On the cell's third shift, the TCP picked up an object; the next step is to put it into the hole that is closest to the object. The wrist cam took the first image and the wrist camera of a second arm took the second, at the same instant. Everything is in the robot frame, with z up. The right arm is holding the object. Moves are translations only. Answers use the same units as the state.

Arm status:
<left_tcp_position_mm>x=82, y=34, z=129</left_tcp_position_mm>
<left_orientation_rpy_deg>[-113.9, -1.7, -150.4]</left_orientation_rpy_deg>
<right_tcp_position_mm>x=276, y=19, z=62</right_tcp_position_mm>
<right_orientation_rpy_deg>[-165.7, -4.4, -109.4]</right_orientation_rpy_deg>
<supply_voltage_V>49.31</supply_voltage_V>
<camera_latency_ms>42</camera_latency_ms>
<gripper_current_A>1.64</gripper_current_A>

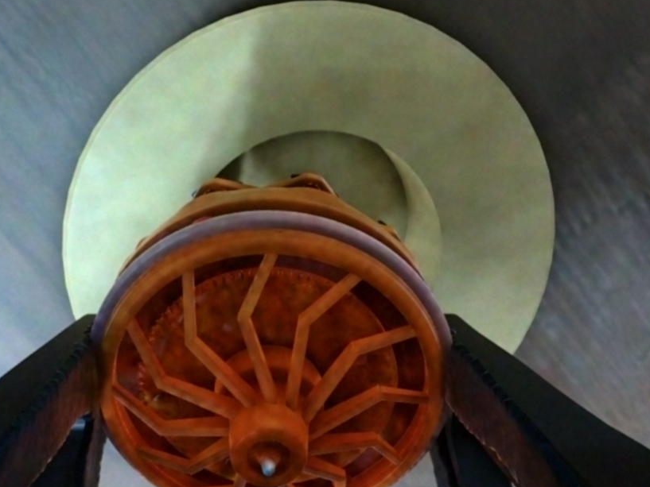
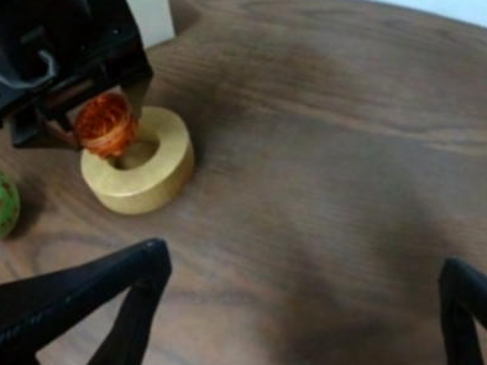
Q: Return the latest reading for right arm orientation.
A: [-165.7, -4.4, -109.4]
